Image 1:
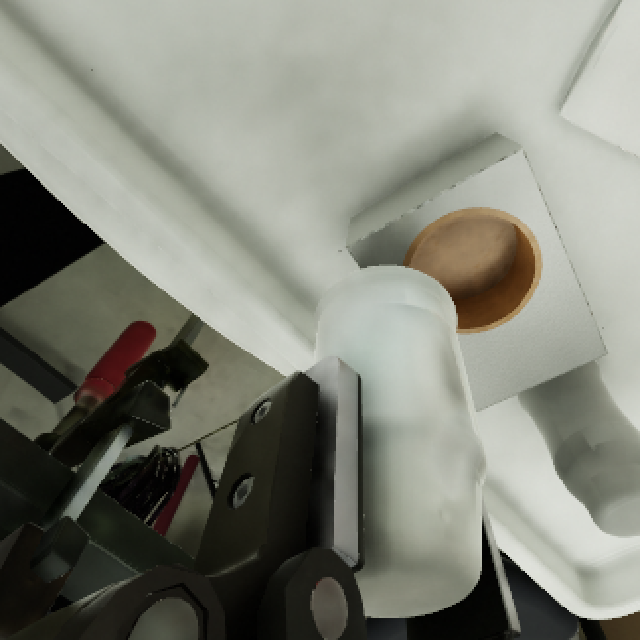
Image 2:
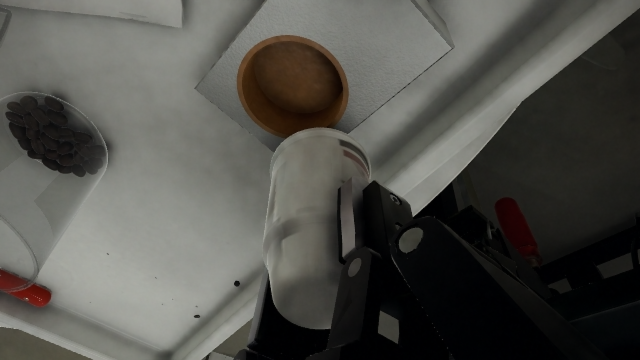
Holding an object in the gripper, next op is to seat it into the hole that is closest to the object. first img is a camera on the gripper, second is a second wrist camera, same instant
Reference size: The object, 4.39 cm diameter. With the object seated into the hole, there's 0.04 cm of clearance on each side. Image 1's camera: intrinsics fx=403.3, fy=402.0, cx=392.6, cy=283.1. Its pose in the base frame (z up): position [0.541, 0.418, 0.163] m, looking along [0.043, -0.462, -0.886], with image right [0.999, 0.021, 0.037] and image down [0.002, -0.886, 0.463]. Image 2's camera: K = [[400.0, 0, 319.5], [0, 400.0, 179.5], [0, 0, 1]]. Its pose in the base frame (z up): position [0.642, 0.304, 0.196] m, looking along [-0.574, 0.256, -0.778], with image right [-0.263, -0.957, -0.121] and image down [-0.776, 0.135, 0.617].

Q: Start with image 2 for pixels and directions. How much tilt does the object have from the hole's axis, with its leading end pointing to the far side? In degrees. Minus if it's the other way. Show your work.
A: If it were straight, the object would be seen about 38° from end-on
It's seen about 34° from end-on
Its back end leans 38 - 34 = 4° to the near side, so its leading end points to the far side
Answer: 4

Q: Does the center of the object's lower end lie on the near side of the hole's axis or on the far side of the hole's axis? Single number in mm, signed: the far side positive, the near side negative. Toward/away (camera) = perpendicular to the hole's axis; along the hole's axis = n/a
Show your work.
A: Image 2: leading end at x=320, y=170, hole at x=292, y=92
Image 1: leading end at x=385, y=322, hole at x=471, y=275
Let g be the gap along the axis, d the offset away from image 2's camera, and s the offset to the right in image 2
s ≈ 21.3 mm
In image 2 it looks 26.6 mm out along the axis: 0.47 g + 0.87 d - 0.11 s = 26.6
In image 1 it looks 2.2 mm out along the axis: 0.49 g - 0.74 d + 0.46 s = 2.2
Solving: g = 19.1 mm, d = 22.9 mm
Answer: 22.9
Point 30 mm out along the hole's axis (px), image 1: x=494, y=322
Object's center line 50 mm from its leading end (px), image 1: x=394, y=476
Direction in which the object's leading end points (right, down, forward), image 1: [-0.05, -0.57, 0.82]
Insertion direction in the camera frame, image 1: [-0.04, -0.46, 0.89]
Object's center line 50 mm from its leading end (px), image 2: x=320, y=254
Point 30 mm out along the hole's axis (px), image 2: x=278, y=127
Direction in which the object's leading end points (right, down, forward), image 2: [0.00, -0.58, 0.81]
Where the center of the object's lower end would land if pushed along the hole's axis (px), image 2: x=325, y=146
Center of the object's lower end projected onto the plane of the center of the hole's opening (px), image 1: x=384, y=293
